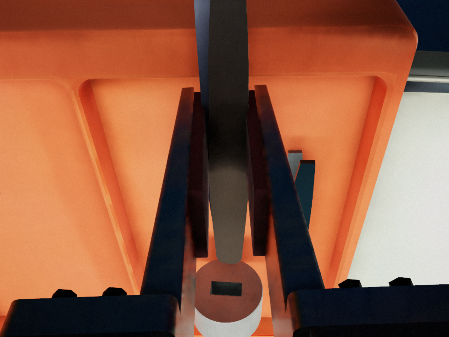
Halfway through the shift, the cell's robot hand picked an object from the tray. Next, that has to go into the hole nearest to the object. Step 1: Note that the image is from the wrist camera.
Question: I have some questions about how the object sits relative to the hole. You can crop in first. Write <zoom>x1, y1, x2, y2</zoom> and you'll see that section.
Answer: <zoom>140, 180, 280, 320</zoom>
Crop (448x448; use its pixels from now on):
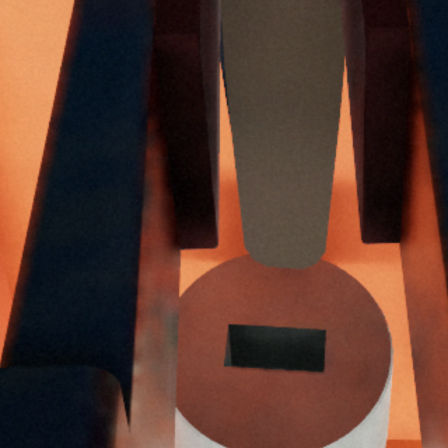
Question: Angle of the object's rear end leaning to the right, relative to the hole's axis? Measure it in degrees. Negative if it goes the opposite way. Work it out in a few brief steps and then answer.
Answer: Leading end at (286, 256)
30 mm back along its center line: (280, 99)
If it were straight, that would be at (282, 93)
The difference has a component of 2.0 px to the left
At about 9.37 px/mm, that's 2.0 / 9.37 = 0.2 mm
Its rear end leans asin(0.2 / 30) = 0° that way
So: 0
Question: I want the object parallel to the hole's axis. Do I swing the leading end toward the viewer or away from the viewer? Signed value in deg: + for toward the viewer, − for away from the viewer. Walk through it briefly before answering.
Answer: Leading end at (286, 256)
30 mm back along its center line: (280, 99)
If it were straight, that would be at (282, 93)
The difference has a component of 6.2 px toward the viewer
At about 7.12 px/mm, that's 6.2 / 7.12 = 0.9 mm
Its rear end leans asin(0.9 / 30) = 2° that way, so its leading end points away from the viewer
So: +2
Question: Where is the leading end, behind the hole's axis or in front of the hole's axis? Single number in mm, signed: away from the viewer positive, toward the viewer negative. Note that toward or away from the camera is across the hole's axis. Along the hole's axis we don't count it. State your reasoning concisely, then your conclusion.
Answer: Leading end at (286, 256), hole at (275, 347)
Gap along the axis ≈ 23.1 mm
Pushed straight in, it lands at (288, 357)
Its miss has a component of 10.2 px toward the viewer
Scale that way ≈ 6.69 px/mm
Offset = 10.2 / 6.69 = 1.5 mm
So: -1.5
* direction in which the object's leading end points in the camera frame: [0.03, 0.71, 0.71]
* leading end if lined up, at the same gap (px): (272, 246)
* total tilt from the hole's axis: 2°
